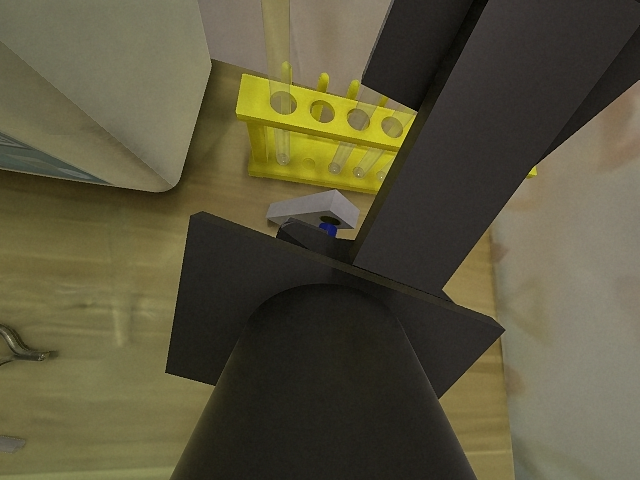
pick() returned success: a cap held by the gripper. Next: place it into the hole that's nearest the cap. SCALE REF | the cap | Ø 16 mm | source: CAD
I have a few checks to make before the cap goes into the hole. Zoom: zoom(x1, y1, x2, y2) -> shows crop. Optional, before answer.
zoom(270, 180, 370, 280)
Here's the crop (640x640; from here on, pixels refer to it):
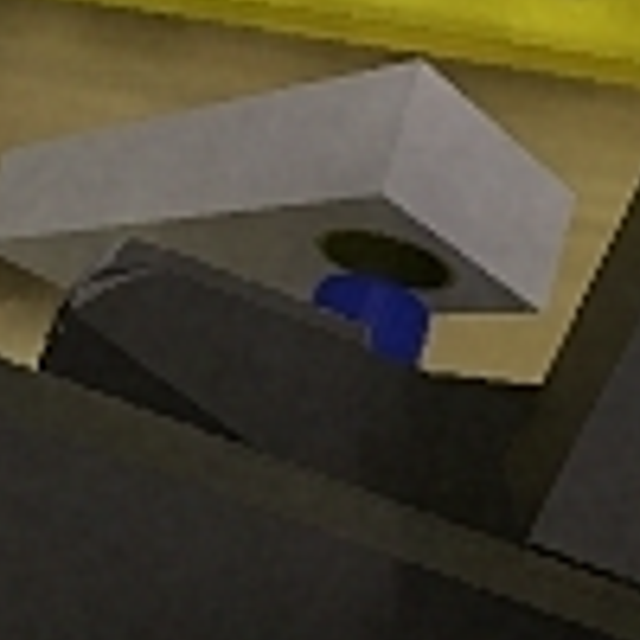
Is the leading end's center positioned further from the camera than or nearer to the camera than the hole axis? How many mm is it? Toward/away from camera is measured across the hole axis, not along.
Hard to tell from this view: probably between 0 mm and 10 mm further. A closer look or another angle would help.
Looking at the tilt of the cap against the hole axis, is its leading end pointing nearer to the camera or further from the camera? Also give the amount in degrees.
3 degrees further
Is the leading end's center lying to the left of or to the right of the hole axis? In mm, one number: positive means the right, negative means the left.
0
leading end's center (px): [373, 300]
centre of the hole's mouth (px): [386, 261]
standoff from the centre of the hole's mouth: 4 mm
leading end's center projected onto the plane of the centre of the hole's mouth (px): [382, 272]
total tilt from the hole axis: 3 degrees
